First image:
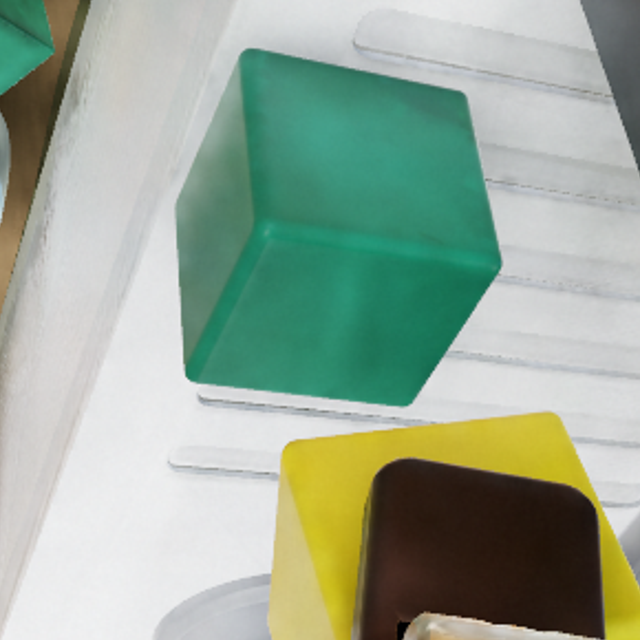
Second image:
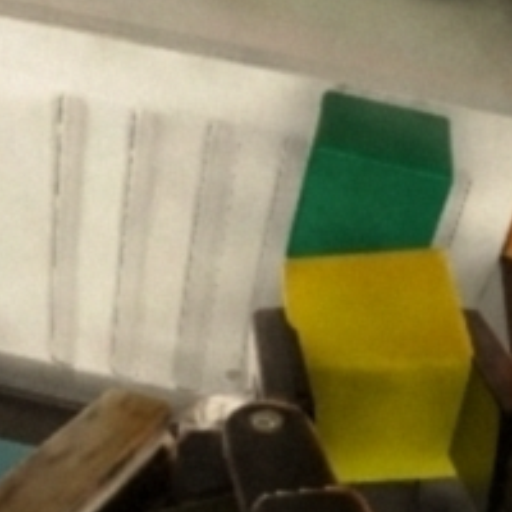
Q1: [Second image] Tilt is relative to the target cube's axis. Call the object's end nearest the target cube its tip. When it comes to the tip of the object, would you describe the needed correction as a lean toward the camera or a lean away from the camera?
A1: Away

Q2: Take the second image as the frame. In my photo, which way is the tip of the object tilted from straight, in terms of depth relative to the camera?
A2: Toward the camera

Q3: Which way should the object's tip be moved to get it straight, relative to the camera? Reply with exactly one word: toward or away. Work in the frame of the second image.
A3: away

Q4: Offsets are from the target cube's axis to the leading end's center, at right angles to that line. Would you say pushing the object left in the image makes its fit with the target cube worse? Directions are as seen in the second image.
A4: No

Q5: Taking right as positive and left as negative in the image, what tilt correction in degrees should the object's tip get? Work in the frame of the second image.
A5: 10°

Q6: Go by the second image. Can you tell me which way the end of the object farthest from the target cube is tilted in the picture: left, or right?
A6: Right

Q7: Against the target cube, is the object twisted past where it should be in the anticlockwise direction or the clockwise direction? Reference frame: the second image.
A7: anticlockwise

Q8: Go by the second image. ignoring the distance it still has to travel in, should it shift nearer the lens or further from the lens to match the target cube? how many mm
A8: nearer the lens, 3.7 mm

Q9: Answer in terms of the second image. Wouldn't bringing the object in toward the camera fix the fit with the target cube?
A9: Yes
